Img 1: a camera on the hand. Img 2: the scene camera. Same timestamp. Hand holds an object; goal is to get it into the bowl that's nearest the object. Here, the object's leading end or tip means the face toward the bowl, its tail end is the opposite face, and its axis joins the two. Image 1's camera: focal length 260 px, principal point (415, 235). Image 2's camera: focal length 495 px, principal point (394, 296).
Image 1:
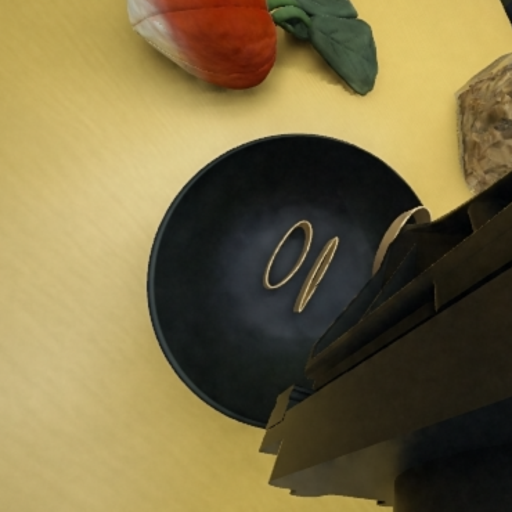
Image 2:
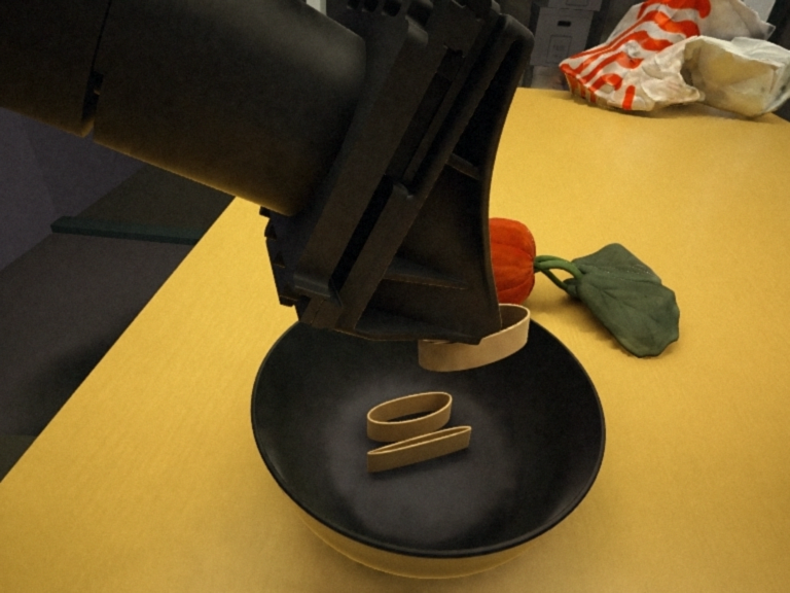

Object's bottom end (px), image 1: (396, 250)
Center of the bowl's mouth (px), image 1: (344, 266)
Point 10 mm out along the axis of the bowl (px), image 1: (351, 264)
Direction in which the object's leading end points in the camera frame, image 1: [-0.55, 0.15, 0.82]
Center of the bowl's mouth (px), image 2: (427, 382)
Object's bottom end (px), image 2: (473, 350)
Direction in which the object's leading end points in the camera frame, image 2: [0.05, 0.83, 0.56]
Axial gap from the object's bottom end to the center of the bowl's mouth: 29.8 mm
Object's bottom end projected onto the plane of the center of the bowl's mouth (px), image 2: (464, 396)
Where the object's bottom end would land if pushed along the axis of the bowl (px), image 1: (370, 257)

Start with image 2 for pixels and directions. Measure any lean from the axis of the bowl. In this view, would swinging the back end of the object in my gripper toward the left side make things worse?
Yes

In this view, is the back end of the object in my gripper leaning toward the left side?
Yes

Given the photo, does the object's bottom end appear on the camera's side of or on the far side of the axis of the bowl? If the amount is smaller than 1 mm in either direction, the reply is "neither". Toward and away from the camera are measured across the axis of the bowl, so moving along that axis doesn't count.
Camera's side

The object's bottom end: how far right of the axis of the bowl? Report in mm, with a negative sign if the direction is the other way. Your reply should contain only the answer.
+18.8

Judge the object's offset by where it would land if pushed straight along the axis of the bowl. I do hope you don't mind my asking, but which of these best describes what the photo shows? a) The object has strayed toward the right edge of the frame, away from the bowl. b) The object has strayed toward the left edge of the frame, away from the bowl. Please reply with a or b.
a

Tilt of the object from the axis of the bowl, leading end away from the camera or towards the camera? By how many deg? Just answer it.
Towards, 1 degree

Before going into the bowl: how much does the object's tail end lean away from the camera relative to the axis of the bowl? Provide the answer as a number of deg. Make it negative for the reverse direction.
+1
